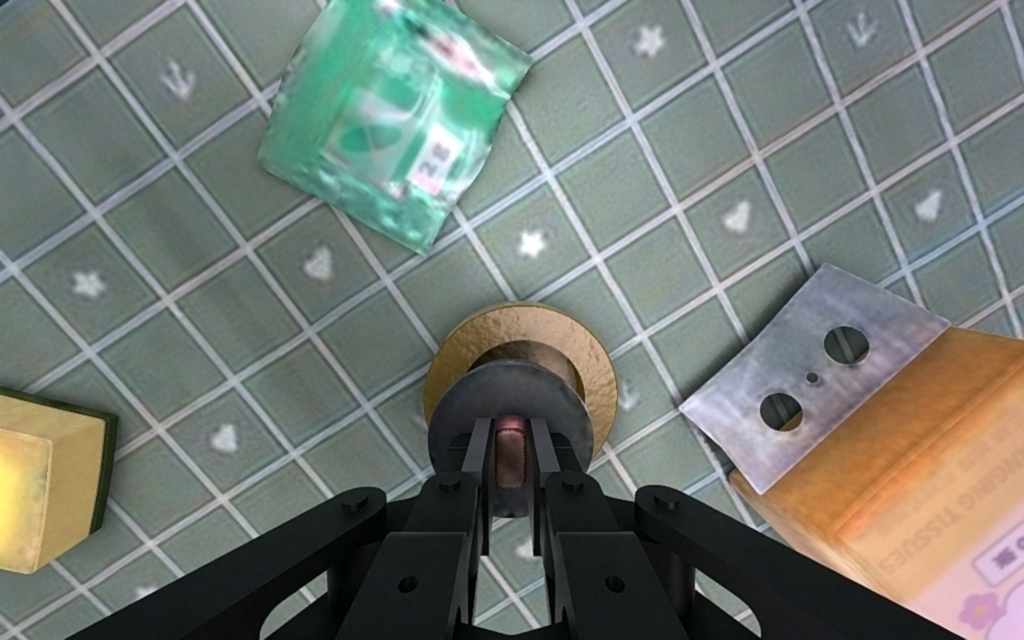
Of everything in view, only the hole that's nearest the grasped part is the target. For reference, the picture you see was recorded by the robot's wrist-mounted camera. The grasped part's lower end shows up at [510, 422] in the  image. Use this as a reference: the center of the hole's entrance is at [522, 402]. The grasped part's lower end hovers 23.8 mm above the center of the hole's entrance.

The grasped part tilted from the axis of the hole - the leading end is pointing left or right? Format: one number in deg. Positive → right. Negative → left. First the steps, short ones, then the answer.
Leading end at [510, 422]
20 mm back along its center line: [510, 448]
If it were straight, that would be at [514, 448]
The difference has a component of 3.5 px left
At about 2.82 px/mm, that's 3.5 / 2.82 = 1.2 mm
Its rear end leans asin(1.2 / 20) = 3° that way, so its leading end points right
=> 3
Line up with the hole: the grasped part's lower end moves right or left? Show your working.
Leading end at [510, 422], hole at [522, 402]
Gap along the axis ≈ 23.8 mm
Pushed straight in, it lands at [508, 400]
Its miss has a component of 13.8 px left
Scale that way ≈ 2.06 px/mm
Offset = 13.8 / 2.06 = 6.7 mm
=> right
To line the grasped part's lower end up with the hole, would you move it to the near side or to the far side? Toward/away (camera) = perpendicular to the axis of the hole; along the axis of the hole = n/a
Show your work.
Leading end at [510, 422], hole at [522, 402]
Gap along the axis ≈ 23.8 mm
Pushed straight in, it lands at [508, 400]
Its miss has a component of 4.5 px to the near side
Scale that way ≈ 1.95 px/mm
Offset = 4.5 / 1.95 = 2.3 mm
=> far side
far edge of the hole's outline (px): [532, 460]
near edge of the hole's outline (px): [511, 341]
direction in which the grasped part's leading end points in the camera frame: [0.00, -0.16, 0.99]
